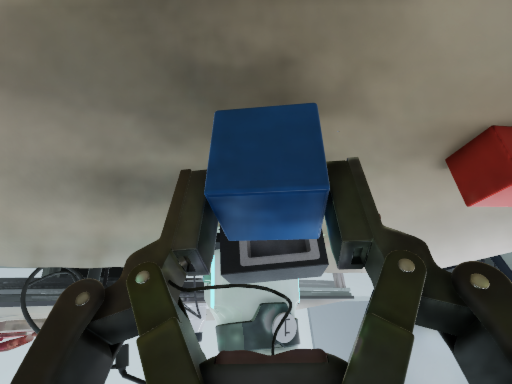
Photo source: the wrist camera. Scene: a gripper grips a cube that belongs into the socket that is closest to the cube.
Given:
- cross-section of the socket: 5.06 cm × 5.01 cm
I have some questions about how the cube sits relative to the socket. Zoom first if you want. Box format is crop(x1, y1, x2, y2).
crop(170, 120, 390, 340)
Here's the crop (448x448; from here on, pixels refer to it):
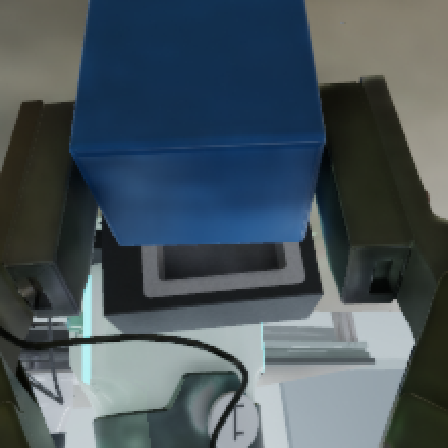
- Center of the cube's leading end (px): (208, 166)
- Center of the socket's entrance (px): (215, 214)
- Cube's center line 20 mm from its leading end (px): (203, 126)
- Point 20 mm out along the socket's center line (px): (213, 196)
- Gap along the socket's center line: 75.3 mm
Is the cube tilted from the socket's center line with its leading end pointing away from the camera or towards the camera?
Towards
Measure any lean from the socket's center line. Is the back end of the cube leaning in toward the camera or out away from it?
away
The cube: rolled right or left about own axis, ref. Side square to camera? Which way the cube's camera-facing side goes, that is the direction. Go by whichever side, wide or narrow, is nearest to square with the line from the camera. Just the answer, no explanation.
Left
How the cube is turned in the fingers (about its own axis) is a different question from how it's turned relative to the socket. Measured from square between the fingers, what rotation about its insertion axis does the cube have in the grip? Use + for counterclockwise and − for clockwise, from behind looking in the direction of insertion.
-2°
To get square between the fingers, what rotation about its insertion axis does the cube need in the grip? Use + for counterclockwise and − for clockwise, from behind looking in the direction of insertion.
2°
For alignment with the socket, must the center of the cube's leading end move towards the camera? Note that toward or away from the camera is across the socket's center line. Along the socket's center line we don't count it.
No
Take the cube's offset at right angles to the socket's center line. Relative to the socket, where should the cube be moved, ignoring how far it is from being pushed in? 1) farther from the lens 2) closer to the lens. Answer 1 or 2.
1
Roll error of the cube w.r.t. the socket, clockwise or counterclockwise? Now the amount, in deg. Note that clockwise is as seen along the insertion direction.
5° clockwise
